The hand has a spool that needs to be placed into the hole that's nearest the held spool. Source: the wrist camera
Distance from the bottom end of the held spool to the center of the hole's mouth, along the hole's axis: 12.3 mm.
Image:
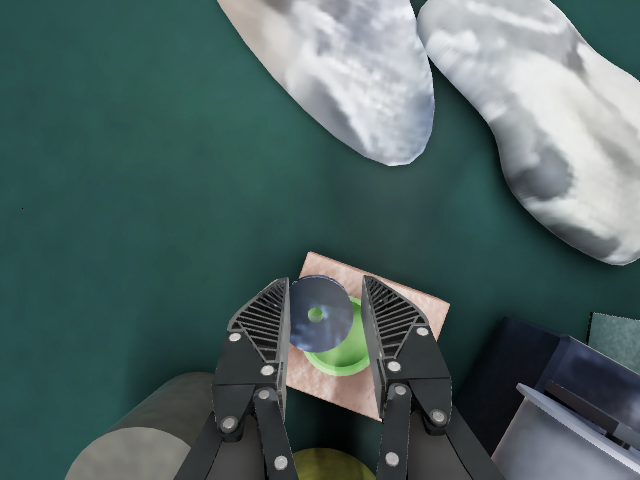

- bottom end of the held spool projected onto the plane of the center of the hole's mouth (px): (317, 306)
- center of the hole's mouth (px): (340, 335)
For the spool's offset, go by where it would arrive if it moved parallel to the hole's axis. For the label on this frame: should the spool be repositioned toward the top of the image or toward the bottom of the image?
Bottom
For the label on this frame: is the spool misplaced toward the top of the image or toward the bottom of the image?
Top
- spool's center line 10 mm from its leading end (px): (315, 313)
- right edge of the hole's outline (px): (376, 335)
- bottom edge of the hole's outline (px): (340, 371)
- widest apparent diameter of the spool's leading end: 71 px
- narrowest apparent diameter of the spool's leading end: 70 px
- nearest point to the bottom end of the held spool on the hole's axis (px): (340, 340)
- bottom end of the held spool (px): (316, 309)
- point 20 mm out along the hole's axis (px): (341, 344)
